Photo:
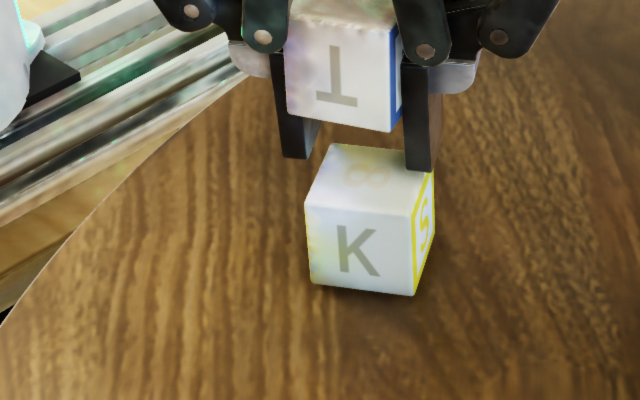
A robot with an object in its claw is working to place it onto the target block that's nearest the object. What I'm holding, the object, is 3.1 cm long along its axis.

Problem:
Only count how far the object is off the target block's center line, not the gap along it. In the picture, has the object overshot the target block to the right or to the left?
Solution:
It has overshot to the left.
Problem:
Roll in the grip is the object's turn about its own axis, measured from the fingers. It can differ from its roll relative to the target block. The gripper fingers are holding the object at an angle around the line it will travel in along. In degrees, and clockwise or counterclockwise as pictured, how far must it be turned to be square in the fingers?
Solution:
9 degrees, counterclockwise
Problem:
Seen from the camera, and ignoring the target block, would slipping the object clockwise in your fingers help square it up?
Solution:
No
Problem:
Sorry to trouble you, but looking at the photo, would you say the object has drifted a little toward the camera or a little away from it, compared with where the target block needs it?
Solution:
away
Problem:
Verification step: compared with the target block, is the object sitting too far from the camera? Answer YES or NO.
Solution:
YES
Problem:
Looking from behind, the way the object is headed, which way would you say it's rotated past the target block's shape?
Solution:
Clockwise.
